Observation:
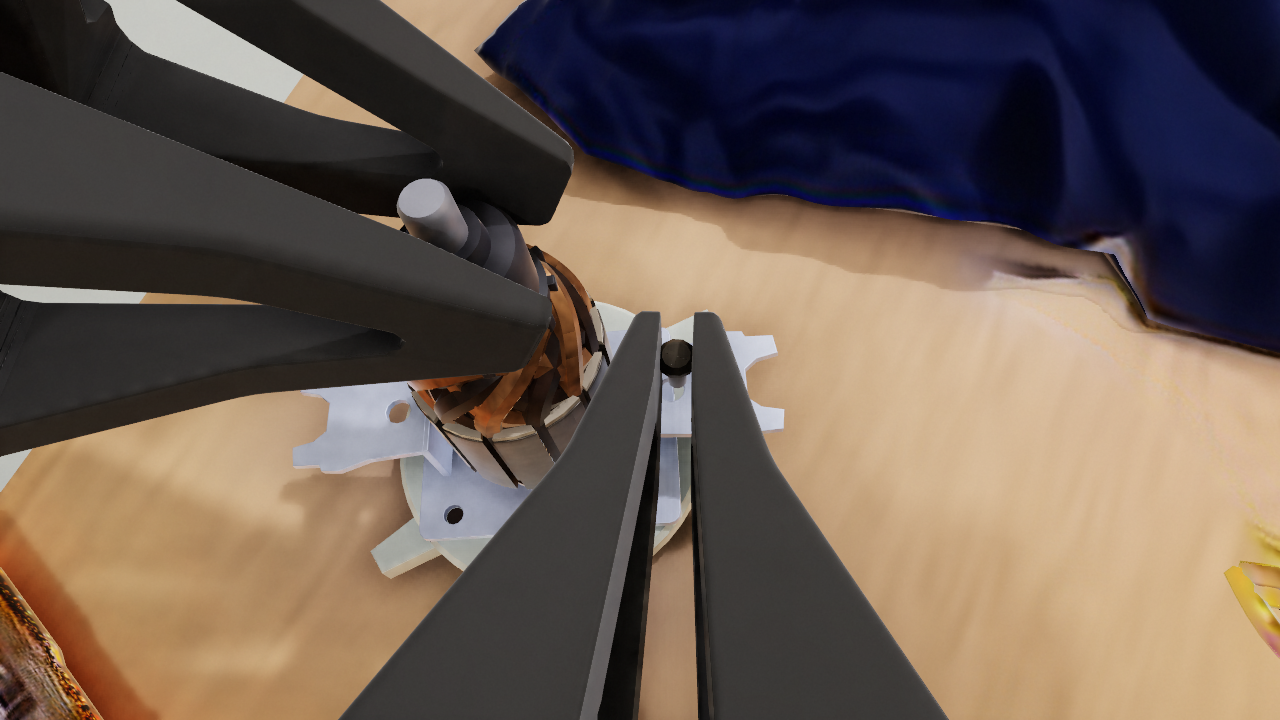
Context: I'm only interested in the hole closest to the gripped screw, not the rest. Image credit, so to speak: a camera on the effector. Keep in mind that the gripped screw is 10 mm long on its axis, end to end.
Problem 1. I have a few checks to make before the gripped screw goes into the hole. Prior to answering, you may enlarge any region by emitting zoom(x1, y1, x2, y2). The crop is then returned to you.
zoom(640, 320, 790, 470)
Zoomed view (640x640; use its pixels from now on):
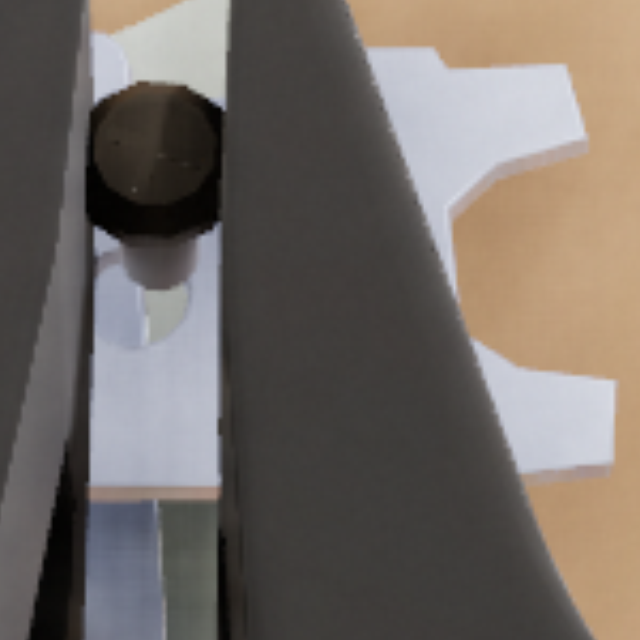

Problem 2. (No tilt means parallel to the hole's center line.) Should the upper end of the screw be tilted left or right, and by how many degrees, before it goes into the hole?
Left, 3 degrees

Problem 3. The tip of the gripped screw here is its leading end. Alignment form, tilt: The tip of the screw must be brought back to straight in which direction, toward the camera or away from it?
The tip must be brought back 4° toward the camera.

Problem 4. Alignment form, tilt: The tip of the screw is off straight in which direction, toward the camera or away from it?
The tip is off straight by 4° away from the camera.

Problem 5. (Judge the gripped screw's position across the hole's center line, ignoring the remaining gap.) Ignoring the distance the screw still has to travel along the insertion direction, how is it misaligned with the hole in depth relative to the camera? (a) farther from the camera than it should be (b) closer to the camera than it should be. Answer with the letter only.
b

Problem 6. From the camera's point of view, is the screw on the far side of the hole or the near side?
The near side
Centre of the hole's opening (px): [133, 295]
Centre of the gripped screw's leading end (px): [159, 259]
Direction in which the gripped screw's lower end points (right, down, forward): [0.06, 0.38, 0.92]
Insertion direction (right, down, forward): [0.11, 0.43, 0.89]
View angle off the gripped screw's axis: 21°
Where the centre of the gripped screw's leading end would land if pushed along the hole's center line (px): [185, 400]
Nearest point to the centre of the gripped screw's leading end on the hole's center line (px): [103, 147]
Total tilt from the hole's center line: 5°
